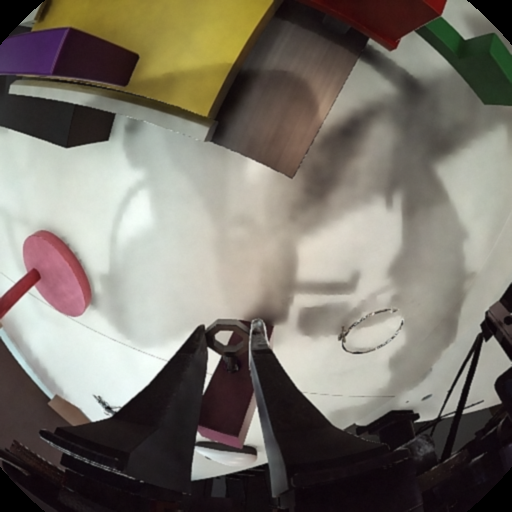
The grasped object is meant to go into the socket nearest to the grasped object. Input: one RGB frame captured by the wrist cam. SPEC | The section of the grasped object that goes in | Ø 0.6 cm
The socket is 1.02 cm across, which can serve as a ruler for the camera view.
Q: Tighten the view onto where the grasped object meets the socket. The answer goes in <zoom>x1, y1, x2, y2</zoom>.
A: <zoom>180, 320, 280, 420</zoom>
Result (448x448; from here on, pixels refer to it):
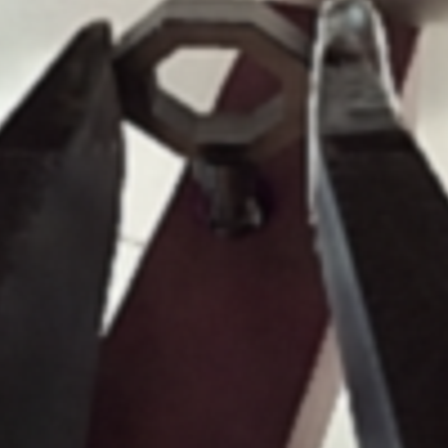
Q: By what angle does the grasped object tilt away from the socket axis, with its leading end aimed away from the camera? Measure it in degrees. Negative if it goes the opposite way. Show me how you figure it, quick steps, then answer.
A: If it were straight, the grasped object would be seen about 32° from end-on
It's seen about 38° from end-on
Its back end leans 38 - 32 = 6° farther from the camera, so its leading end points closer to the camera
Final answer: -6
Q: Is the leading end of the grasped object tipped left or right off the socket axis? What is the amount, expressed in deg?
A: 2 degrees left
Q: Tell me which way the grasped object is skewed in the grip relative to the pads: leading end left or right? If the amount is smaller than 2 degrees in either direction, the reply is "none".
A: none
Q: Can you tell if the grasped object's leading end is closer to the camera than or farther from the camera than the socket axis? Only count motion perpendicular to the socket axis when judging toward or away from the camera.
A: closer
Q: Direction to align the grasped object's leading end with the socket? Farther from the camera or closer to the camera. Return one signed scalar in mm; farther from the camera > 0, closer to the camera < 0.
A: +7.3
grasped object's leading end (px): (235, 232)
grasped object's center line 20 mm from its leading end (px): (222, 121)
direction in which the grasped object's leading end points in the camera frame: [0.01, 0.92, 0.39]
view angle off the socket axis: 34 degrees
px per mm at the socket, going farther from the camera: 6.3
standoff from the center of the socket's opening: 4.1 mm
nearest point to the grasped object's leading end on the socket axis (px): (232, 184)
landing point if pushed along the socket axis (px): (238, 248)
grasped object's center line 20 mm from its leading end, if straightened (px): (218, 137)
